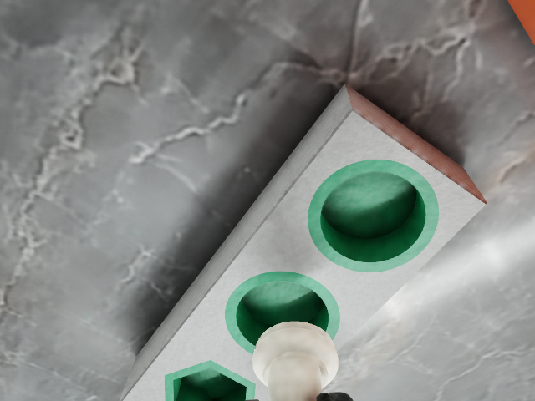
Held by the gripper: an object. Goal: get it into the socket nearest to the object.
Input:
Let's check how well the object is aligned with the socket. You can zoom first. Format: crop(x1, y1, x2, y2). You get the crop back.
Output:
crop(120, 131, 390, 401)
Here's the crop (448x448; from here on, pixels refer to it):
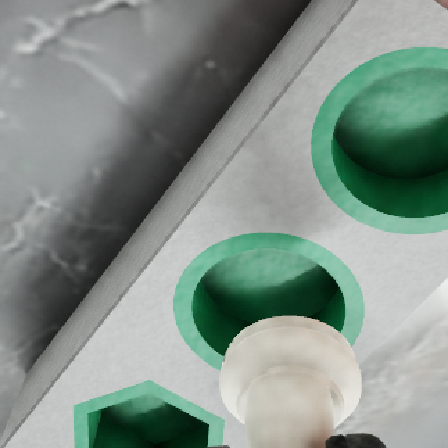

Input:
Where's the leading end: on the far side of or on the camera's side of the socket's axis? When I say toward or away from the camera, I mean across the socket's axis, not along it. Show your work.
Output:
Leading end at (290, 360), socket at (268, 311)
Gap along the axis ≈ 16.6 mm
Pushed straight in, it lands at (291, 282)
Its miss has a component of 30.0 px towards the camera
Scale that way ≈ 5.2 px/mm
Offset = 30.0 / 5.2 = 5.8 mm
Answer: Camera's side

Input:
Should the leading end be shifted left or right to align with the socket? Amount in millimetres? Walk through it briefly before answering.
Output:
Leading end at (290, 360), socket at (268, 311)
Gap along the axis ≈ 16.6 mm
Pushed straight in, it lands at (291, 282)
Its miss has a component of 21.9 px right
Scale that way ≈ 6.58 px/mm
Offset = 21.9 / 6.58 = 3.3 mm
Answer: Left, 3.3 mm

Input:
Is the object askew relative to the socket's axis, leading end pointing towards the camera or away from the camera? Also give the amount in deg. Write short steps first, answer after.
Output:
If it were straight, the object would be seen about 43° from end-on
It's seen about 47° from end-on
Its back end leans 47 - 43 = 4° away from the camera, so its leading end points towards the camera
Answer: Towards, 4 degrees

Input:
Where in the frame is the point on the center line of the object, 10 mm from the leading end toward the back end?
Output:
(290, 421)

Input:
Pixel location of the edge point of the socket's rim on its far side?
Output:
(267, 369)

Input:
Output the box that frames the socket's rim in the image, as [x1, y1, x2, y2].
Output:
[191, 248, 345, 369]

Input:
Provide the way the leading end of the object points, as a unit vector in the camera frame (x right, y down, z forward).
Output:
[0.04, -0.52, 0.85]

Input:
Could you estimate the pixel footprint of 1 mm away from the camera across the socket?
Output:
5.1
